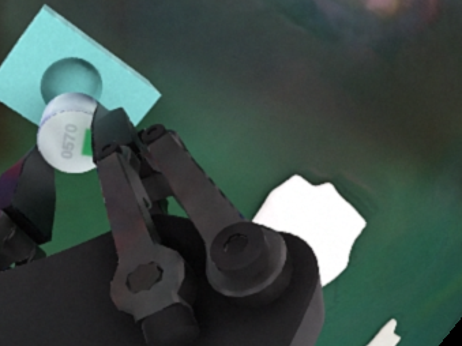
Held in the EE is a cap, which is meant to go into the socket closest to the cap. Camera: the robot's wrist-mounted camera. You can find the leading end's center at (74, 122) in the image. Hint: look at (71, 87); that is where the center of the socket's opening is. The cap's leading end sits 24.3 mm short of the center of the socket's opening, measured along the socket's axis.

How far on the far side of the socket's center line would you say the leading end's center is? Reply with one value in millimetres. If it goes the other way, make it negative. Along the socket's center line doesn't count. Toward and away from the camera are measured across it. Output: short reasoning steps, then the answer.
Leading end at (74, 122), socket at (71, 87)
Gap along the axis ≈ 24.3 mm
Pushed straight in, it lands at (71, 103)
Its miss has a component of 15.5 px further from the camera
Scale that way ≈ 1.66 px/mm
Offset = 15.5 / 1.66 = 9.3 mm
Answer: 9.3
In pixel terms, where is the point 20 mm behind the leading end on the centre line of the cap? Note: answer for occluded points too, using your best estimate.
(72, 141)
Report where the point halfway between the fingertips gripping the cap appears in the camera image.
(74, 125)
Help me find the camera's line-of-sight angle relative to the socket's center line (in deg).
20°
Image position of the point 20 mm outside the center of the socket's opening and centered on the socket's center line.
(73, 101)
